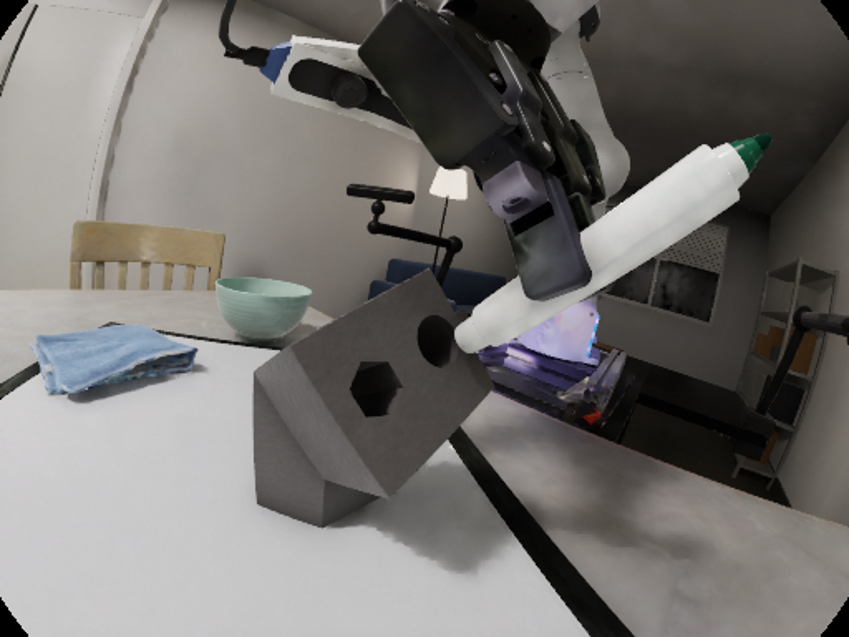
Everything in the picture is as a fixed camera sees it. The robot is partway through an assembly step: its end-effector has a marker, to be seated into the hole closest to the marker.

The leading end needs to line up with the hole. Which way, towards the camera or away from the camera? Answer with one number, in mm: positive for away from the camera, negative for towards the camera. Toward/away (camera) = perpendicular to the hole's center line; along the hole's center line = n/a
-11

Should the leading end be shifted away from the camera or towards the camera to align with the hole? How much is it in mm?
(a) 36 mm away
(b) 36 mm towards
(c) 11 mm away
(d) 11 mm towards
d

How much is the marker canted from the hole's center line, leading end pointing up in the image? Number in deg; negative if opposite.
-10.1

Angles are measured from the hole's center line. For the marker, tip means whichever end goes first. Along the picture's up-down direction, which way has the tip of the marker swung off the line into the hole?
Downward
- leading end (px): (465, 339)
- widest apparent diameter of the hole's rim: 54 px
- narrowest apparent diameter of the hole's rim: 39 px
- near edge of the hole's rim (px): (418, 347)
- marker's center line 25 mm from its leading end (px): (508, 312)
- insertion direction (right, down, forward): [-0.62, 0.27, 0.74]
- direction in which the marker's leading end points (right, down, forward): [-0.57, 0.44, 0.69]
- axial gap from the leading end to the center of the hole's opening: 4 mm
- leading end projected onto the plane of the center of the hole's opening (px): (459, 341)
